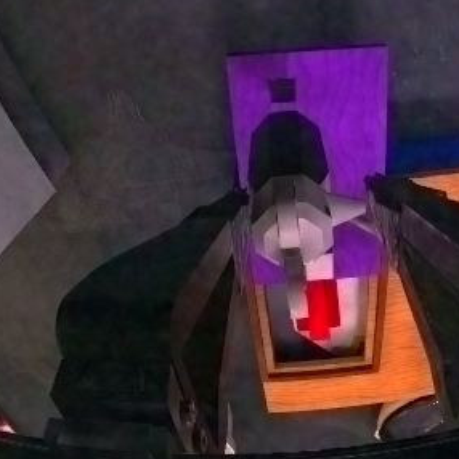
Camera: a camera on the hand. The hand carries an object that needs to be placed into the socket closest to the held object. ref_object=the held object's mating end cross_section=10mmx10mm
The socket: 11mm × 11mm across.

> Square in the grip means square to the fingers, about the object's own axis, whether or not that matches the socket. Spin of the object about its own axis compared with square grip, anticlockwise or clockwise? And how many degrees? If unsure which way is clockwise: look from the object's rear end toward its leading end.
1.1 deg anticlockwise
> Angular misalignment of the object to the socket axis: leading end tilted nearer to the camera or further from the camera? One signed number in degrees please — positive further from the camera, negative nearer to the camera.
0.9
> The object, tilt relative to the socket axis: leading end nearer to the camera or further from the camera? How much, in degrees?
0.9 deg further
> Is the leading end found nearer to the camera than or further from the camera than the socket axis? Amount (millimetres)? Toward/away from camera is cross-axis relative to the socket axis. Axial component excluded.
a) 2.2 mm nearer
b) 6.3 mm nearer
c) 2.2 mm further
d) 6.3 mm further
d
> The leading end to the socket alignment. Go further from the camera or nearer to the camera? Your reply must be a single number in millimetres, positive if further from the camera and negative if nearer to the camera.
-6.3
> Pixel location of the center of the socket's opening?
(283, 90)
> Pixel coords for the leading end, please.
(284, 118)
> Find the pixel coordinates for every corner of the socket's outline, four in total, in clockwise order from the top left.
(269, 79), (295, 77), (296, 101), (271, 103)
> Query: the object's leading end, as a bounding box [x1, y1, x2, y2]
[274, 108, 295, 127]
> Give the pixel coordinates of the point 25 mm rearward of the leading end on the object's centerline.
(286, 143)
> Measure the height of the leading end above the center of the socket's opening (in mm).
16.5
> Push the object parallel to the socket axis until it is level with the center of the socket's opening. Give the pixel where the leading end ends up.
(283, 103)
